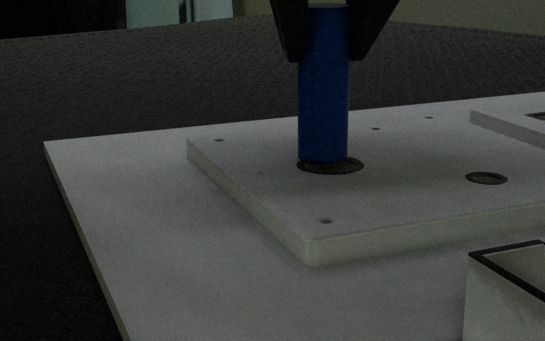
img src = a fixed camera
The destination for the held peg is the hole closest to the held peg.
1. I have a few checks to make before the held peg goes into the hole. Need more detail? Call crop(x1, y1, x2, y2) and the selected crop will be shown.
crop(230, 0, 460, 230)
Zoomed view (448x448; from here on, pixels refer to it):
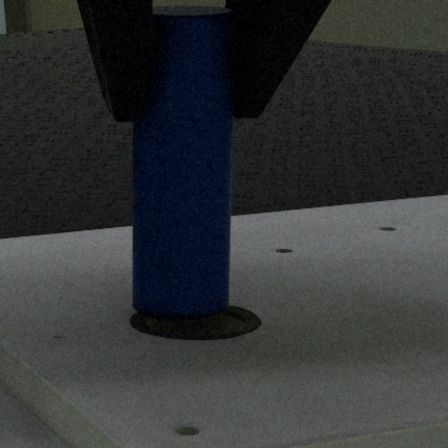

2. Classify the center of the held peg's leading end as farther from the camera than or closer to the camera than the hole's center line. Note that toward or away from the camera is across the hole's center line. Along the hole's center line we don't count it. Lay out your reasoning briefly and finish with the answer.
Lower end at (180, 307), hole at (195, 320)
Gap along the axis ≈ 1.7 mm
Pushed straight in, it lands at (180, 317)
Its miss has a component of 3.1 px farther from the camera
Scale that way ≈ 1.7 px/mm
Offset = 3.1 / 1.7 = 1.8 mm
Answer: farther

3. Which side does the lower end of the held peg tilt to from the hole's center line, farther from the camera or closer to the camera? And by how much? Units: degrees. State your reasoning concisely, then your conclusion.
If it were straight, the held peg would be seen about 74° from end-on
It's seen about 73° from end-on
Its top leans 74 - 73 = 1° closer to the camera, so its lower end points farther from the camera
Answer: farther, 1°

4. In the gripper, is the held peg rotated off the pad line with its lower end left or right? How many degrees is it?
right, 1°

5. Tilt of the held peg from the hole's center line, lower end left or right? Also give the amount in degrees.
0°

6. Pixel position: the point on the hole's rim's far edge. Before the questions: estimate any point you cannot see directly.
(195, 306)

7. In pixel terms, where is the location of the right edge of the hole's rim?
(246, 321)

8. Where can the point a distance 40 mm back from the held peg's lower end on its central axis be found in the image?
(183, 68)

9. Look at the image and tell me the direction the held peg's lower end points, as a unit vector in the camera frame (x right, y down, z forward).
[0.01, 0.95, 0.31]
